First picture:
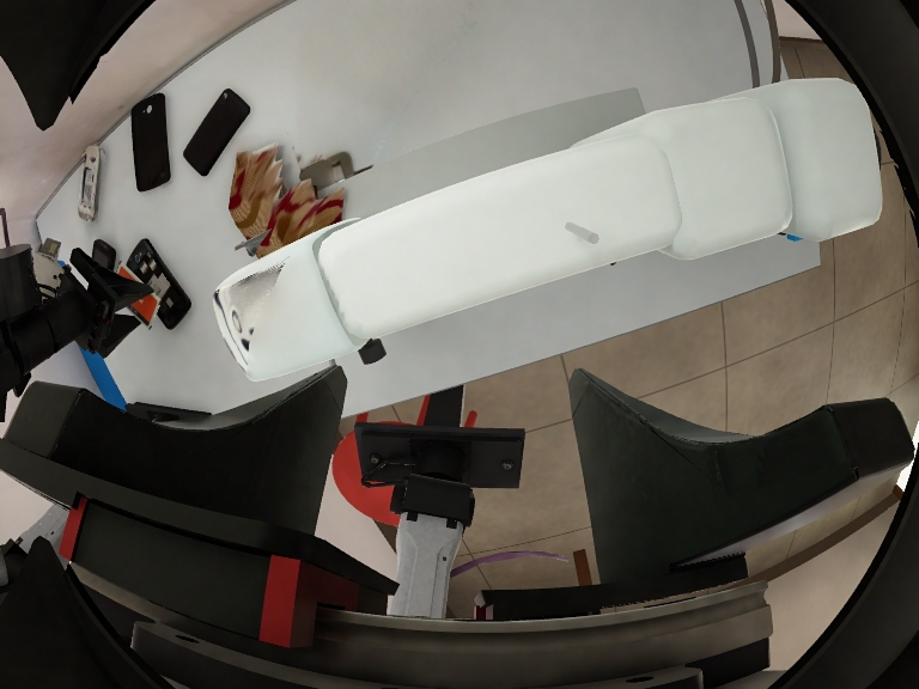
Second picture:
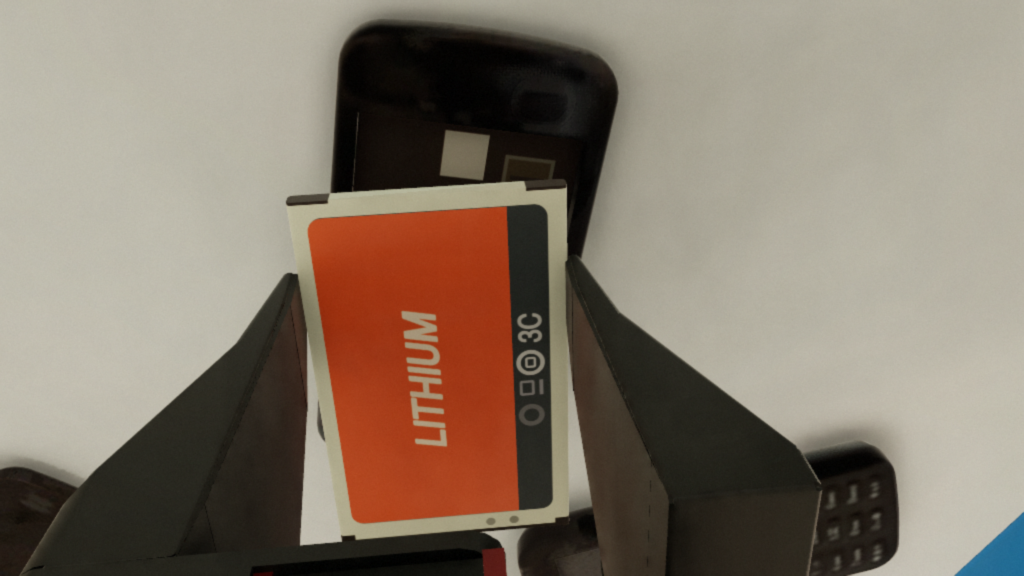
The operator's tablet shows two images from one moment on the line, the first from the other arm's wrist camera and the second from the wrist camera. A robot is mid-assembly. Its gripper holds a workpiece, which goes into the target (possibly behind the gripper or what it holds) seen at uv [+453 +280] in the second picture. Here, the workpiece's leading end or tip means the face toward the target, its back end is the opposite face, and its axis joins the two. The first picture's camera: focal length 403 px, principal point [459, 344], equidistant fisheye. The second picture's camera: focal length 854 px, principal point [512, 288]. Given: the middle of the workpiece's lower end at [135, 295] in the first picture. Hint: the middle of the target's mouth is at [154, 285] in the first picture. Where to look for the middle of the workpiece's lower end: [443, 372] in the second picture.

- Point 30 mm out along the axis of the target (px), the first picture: [140, 291]
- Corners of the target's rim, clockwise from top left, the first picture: [147, 250], [179, 297], [162, 320], [131, 275]
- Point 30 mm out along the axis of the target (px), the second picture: [455, 344]
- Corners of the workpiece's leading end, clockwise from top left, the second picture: [288, 195], [564, 178], [567, 513], [343, 533]
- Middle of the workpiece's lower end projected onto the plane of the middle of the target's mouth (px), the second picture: [441, 270]
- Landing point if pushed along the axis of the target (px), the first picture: [156, 285]
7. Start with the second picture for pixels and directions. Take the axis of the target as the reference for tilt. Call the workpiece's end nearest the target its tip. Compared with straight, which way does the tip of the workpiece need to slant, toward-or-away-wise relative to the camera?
Toward the camera
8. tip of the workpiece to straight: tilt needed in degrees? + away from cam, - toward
-5°
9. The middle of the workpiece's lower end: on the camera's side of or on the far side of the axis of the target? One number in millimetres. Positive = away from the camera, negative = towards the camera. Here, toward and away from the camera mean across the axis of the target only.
-3
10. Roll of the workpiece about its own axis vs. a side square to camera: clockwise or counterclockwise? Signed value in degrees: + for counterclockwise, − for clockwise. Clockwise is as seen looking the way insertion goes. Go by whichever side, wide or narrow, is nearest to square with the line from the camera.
3
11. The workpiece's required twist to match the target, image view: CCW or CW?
CW
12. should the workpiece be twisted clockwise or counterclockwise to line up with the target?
clockwise
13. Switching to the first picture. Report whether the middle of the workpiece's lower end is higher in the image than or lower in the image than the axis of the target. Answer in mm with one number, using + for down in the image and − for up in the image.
1
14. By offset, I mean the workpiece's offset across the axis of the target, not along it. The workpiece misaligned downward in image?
Yes
